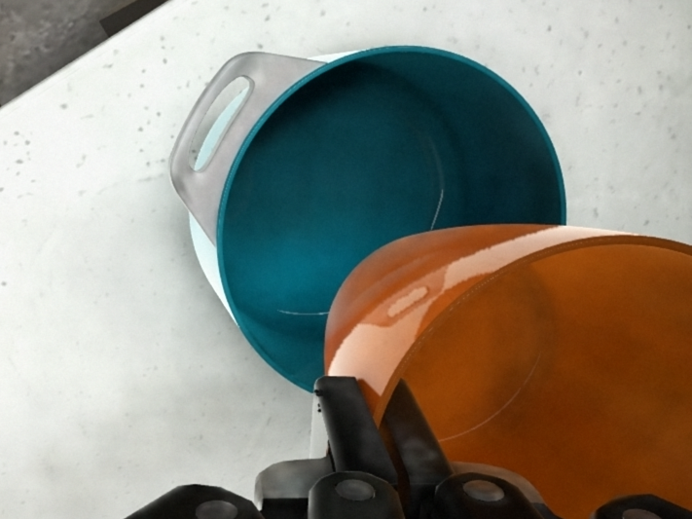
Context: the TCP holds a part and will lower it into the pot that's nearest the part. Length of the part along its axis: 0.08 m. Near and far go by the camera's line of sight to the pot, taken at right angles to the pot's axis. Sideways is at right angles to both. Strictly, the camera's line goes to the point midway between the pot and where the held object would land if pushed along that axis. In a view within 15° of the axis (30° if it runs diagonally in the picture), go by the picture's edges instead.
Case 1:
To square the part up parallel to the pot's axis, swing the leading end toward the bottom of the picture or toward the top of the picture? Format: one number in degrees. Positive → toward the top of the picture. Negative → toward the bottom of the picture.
-2
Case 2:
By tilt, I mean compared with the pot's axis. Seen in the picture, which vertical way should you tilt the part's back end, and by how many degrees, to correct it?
Up, 2°
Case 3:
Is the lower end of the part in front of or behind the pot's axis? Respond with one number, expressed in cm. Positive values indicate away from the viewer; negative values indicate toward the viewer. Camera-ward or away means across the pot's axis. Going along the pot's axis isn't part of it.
-1.14
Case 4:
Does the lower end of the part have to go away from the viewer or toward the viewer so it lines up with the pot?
Away
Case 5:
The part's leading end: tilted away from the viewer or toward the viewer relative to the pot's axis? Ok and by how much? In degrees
1° away
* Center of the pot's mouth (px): (396, 234)
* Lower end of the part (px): (423, 332)
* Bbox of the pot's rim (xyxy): [222, 51, 560, 402]
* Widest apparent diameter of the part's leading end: 208 px
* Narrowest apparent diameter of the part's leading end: 187 px
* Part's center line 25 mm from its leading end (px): (464, 366)
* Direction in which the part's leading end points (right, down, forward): [-0.13, -0.26, 0.96]
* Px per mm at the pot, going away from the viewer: 3.0
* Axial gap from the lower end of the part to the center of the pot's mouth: 7.14 cm
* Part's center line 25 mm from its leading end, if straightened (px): (468, 363)
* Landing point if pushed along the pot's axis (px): (334, 272)
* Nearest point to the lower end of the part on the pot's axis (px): (503, 284)
